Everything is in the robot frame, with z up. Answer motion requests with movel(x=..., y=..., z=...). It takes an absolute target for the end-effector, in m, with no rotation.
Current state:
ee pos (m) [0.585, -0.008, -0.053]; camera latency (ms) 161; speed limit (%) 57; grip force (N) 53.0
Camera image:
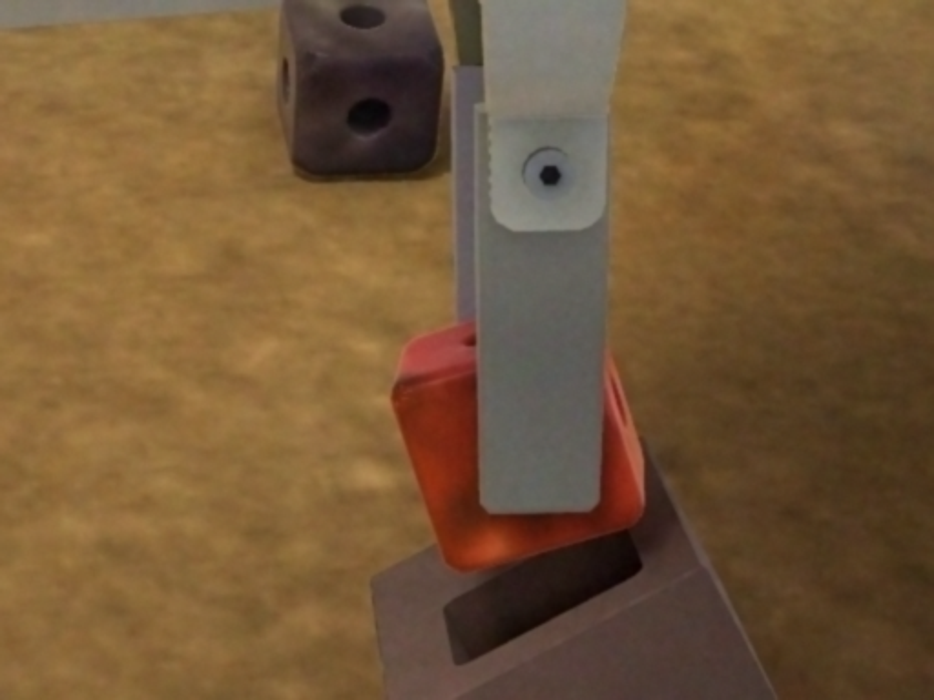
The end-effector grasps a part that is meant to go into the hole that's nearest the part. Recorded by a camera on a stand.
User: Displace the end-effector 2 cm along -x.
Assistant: movel(x=0.565, y=-0.008, z=-0.053)
